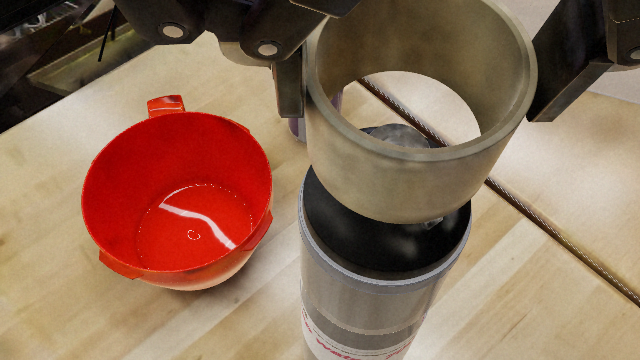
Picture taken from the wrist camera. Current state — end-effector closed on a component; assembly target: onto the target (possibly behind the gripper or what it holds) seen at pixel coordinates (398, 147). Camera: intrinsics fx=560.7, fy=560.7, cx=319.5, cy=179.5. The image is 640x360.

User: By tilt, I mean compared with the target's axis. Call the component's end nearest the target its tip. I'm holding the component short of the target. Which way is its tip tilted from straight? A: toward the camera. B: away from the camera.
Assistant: B
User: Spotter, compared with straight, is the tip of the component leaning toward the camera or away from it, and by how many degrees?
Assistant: Away from the camera, 7.5°
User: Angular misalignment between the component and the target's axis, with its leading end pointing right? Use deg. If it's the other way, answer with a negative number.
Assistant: 0.2
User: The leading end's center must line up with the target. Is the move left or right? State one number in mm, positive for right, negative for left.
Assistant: 0.4
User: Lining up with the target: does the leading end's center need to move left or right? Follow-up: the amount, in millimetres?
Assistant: Right, 0.4 mm
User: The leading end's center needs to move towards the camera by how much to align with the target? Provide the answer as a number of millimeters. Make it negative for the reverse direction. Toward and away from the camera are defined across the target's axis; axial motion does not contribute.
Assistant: 0.5
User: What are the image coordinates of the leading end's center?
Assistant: [399, 138]
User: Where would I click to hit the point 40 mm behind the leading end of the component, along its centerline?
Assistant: [414, 69]
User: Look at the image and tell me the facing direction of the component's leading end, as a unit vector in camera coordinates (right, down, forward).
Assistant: [0.02, 0.42, 0.91]
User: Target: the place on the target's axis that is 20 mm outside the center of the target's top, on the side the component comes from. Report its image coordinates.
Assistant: [406, 111]
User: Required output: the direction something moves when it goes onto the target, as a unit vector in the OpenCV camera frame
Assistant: [-0.02, 0.53, 0.85]
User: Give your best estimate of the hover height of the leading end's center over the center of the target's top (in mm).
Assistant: 4.8 mm
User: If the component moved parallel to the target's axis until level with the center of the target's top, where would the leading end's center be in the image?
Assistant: [397, 146]
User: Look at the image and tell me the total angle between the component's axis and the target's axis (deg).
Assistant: 7.5°
